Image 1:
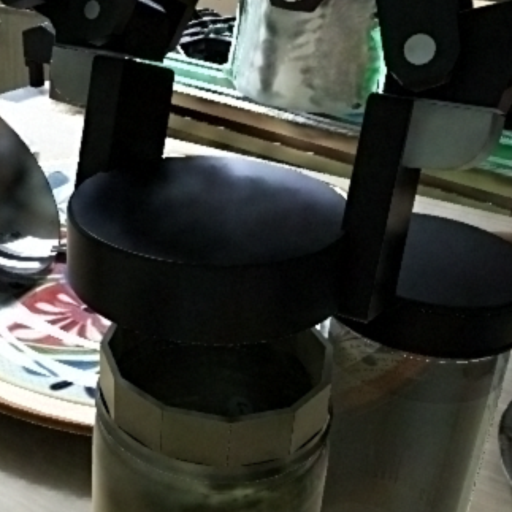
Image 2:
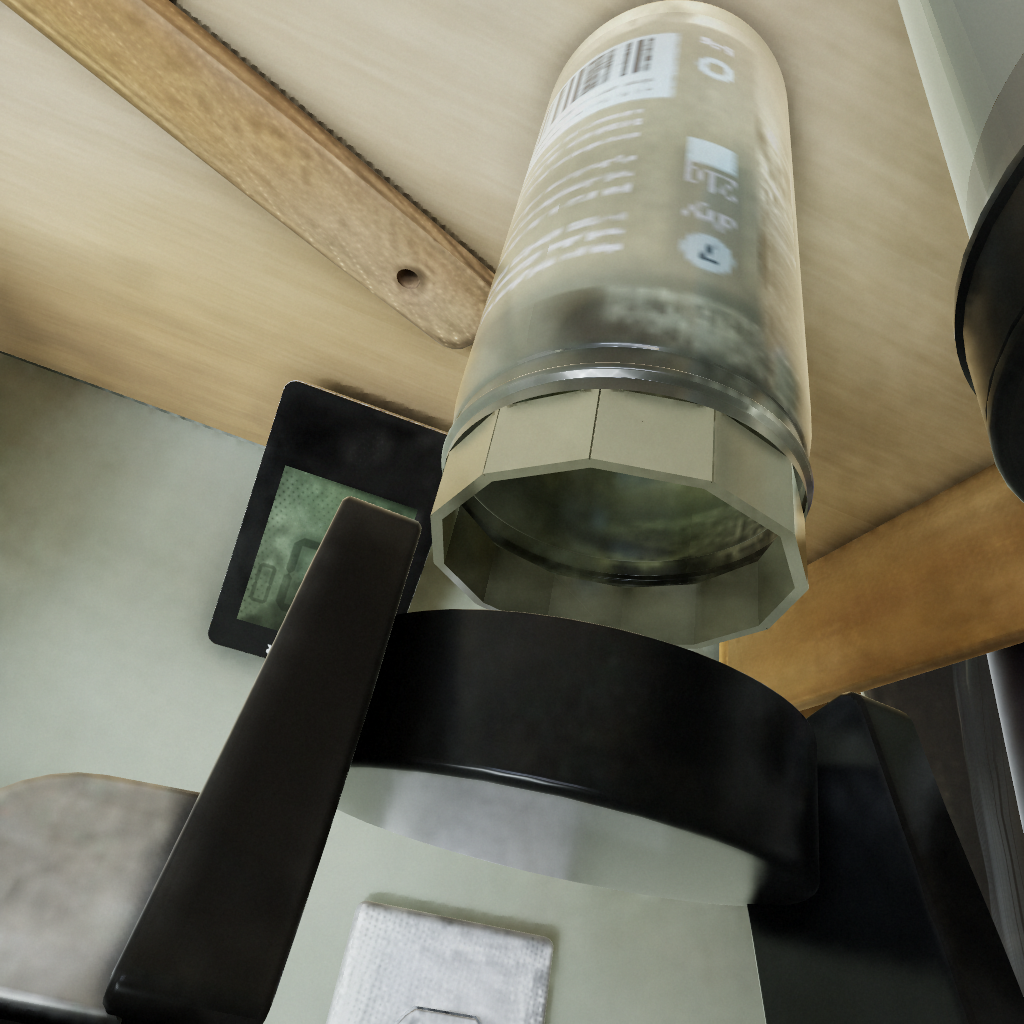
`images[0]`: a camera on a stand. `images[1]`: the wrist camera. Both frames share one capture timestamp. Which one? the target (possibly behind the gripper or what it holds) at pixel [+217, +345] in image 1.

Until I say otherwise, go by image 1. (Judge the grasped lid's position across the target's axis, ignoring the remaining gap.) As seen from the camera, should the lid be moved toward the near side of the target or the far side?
far
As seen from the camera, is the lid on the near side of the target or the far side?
near
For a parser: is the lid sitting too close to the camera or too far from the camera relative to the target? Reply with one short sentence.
It is too close to the camera.
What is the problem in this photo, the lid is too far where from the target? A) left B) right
A
